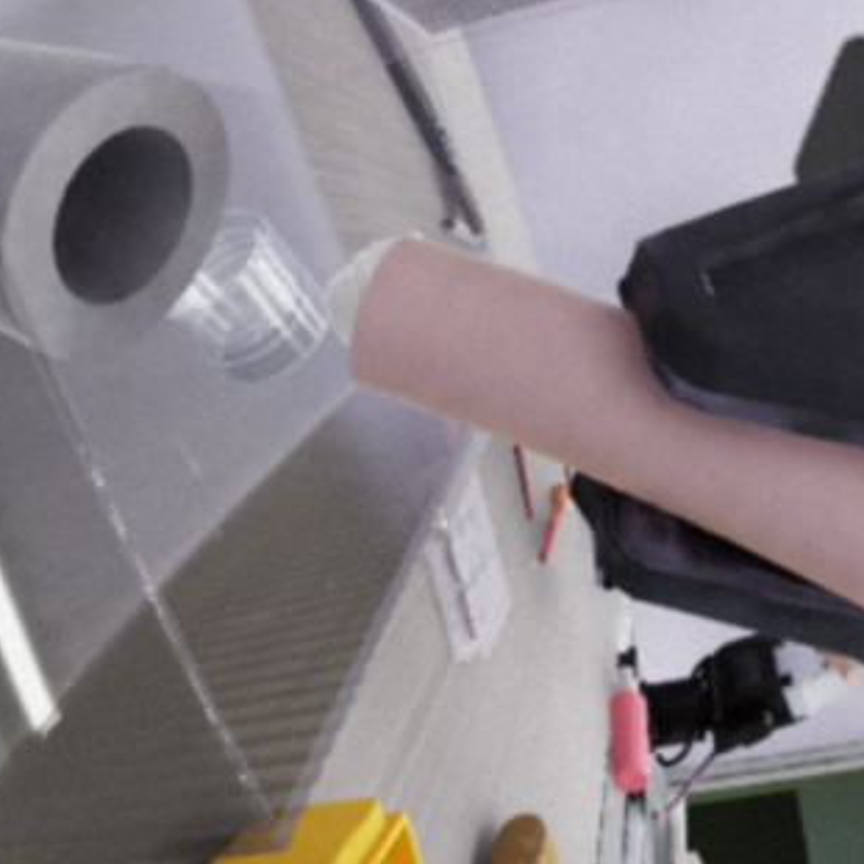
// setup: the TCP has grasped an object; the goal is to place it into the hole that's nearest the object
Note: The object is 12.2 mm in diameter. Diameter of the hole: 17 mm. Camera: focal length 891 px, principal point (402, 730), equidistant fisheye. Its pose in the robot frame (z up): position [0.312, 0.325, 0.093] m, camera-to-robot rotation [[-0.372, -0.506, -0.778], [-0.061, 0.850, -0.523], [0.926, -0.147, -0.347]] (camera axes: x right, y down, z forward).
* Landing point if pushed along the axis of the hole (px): (128, 211)
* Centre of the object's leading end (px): (386, 310)
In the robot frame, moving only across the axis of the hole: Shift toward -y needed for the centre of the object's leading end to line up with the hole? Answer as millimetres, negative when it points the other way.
0
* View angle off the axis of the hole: 48.3°
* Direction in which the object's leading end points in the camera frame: [-0.90, -0.41, 0.12]
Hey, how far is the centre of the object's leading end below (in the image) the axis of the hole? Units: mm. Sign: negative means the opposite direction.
-1
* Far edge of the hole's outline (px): (181, 235)
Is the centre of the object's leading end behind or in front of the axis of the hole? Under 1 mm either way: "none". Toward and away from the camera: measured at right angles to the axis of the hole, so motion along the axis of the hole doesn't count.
none
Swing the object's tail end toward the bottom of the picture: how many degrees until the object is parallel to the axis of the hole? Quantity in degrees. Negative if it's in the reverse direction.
+5.1
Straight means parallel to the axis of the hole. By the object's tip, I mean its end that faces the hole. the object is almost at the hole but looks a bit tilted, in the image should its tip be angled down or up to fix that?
its tip should be angled up.
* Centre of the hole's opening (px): (126, 216)
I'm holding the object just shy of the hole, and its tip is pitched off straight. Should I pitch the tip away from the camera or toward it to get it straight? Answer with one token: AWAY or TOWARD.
AWAY
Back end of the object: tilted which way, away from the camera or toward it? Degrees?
Away from the camera, 6.2°
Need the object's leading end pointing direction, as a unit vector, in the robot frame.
[0.45, -0.36, -0.82]
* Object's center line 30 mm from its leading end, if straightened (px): (757, 501)
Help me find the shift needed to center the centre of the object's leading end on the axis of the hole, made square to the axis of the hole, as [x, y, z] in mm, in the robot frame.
[-0.3, 0.2, -0.3]
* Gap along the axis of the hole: 27 mm
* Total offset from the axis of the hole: 1 mm
